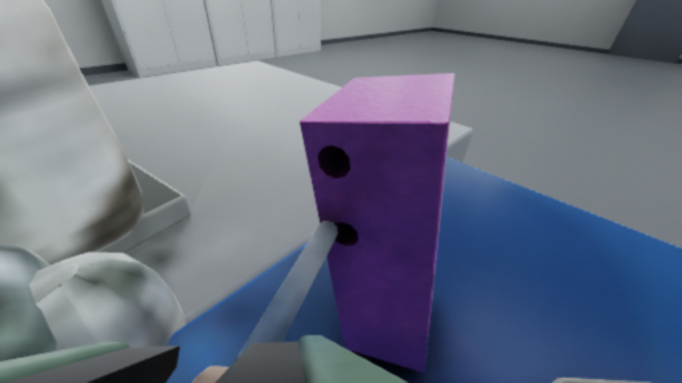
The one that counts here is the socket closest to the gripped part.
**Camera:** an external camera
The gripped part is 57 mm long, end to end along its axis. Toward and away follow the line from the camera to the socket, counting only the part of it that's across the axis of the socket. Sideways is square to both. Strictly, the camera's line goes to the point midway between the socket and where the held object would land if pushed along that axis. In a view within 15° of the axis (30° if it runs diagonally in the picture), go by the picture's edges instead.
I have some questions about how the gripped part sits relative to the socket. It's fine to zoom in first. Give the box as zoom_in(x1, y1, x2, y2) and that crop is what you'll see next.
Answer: zoom_in(250, 180, 410, 340)
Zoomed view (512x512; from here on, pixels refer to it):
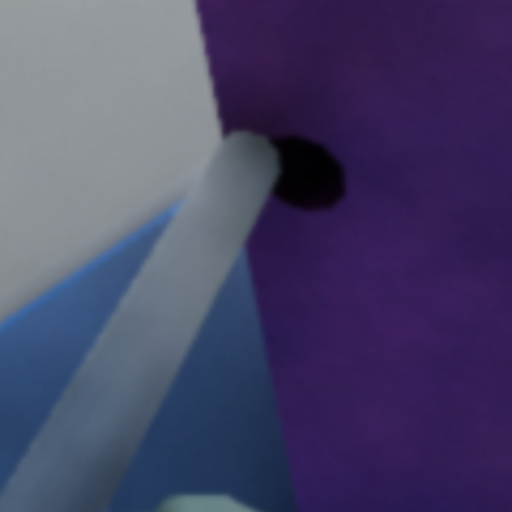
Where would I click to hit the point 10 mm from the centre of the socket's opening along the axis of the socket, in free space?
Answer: [260, 254]
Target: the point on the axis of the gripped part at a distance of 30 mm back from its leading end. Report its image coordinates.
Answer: [84, 463]
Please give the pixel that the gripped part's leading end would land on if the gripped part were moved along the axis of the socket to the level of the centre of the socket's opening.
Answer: [258, 142]
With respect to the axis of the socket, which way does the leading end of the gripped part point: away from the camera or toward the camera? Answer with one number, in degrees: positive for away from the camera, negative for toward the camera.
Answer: -1
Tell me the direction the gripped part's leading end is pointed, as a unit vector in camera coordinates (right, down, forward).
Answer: [0.33, -0.57, 0.76]
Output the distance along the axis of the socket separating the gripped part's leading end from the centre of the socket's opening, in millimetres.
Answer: 1.2 mm
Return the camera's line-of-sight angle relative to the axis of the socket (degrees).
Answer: 47°
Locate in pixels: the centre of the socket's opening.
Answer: [300, 174]
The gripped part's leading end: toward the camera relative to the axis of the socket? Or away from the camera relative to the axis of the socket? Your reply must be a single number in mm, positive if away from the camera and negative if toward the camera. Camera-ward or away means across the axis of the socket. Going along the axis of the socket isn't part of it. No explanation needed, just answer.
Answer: -1.0
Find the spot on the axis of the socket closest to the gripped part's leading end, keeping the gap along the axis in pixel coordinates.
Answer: [296, 183]
